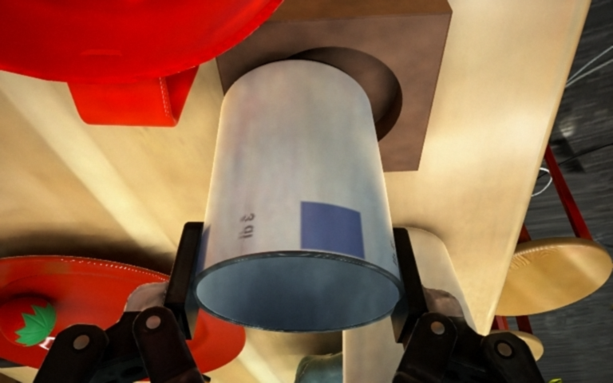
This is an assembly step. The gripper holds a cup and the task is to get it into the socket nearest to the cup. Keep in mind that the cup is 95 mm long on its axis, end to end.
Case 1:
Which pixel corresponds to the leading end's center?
(296, 113)

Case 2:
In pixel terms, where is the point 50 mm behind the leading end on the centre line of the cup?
(296, 198)

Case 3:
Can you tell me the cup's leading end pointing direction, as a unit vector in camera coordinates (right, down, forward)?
[-0.01, -0.80, 0.60]

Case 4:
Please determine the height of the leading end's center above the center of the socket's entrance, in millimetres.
2.7 mm

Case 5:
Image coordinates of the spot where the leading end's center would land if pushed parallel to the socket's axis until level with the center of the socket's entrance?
(296, 109)

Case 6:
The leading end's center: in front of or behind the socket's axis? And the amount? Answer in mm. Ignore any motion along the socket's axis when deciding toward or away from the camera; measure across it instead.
In front, 0.8 mm

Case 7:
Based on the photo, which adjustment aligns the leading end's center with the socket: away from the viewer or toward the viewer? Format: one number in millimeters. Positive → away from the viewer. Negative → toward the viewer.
0.8

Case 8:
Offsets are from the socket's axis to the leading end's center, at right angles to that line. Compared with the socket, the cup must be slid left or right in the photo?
Right

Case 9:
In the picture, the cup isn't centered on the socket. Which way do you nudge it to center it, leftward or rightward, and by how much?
Rightward, 15.1 mm

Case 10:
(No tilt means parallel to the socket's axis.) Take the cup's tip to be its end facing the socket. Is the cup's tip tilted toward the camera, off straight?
Yes.

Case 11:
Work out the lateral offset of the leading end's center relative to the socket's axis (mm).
15.2 mm
